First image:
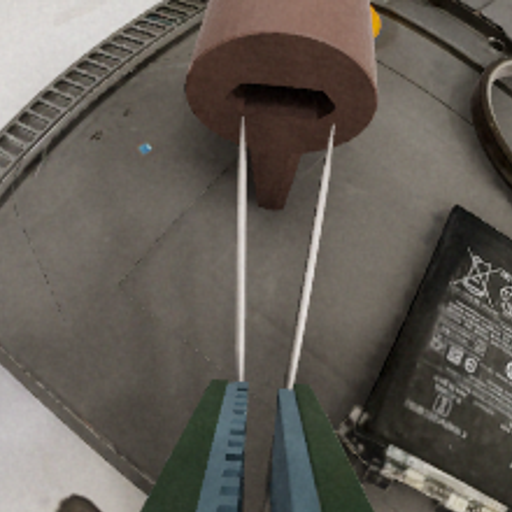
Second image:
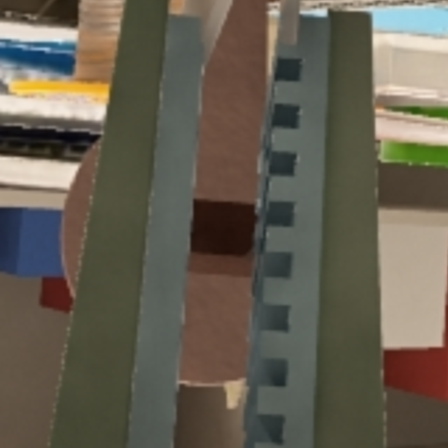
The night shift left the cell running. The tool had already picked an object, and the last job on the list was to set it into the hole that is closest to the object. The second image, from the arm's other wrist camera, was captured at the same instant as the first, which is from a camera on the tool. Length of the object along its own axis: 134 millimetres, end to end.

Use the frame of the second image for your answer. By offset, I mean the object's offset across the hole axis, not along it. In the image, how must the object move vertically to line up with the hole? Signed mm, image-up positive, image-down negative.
-3 mm

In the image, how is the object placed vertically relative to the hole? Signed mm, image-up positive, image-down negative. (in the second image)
+3 mm

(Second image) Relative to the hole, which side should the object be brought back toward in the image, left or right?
Right

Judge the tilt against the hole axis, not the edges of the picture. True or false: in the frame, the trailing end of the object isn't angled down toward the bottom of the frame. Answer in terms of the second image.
True

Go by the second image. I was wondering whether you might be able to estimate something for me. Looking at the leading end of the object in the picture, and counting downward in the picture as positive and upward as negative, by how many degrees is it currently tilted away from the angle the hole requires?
+16°
